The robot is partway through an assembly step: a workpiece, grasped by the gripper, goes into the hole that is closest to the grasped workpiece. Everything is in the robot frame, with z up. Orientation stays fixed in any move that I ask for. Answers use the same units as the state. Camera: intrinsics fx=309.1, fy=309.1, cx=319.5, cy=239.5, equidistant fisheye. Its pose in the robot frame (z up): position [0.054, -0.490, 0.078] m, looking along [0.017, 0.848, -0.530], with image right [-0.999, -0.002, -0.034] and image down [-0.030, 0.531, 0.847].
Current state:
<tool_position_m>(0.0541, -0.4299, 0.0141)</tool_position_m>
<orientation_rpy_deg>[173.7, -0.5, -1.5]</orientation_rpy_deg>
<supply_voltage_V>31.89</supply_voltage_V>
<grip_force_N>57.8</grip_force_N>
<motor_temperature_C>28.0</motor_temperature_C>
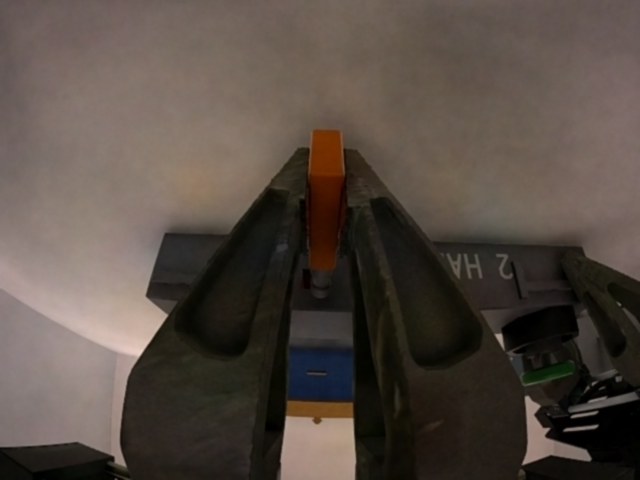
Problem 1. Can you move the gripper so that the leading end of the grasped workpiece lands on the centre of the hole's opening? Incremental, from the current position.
(0.0037, 0.0048, -0.0070)

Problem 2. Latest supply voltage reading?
31.89 V
